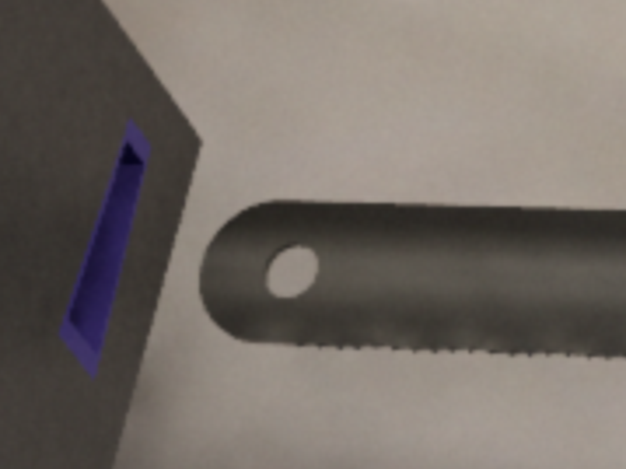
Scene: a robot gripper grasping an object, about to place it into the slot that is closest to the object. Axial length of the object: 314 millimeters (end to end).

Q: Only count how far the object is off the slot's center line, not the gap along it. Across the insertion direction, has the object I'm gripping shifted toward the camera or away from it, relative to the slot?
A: It has shifted away from the camera.

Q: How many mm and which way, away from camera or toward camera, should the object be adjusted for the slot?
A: 7.2 mm toward the camera.

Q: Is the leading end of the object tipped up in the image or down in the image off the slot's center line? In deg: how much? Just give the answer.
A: 0°

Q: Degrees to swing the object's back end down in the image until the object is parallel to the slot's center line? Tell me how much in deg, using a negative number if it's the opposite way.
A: 0

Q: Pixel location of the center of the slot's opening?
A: x=111, y=247

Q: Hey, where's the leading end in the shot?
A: x=202, y=269

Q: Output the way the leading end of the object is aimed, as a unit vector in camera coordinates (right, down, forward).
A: [-0.92, -0.02, 0.40]

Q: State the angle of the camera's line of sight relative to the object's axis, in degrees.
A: 64

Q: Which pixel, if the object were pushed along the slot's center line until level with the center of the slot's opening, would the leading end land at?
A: x=158, y=268

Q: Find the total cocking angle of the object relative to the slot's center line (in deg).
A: 1
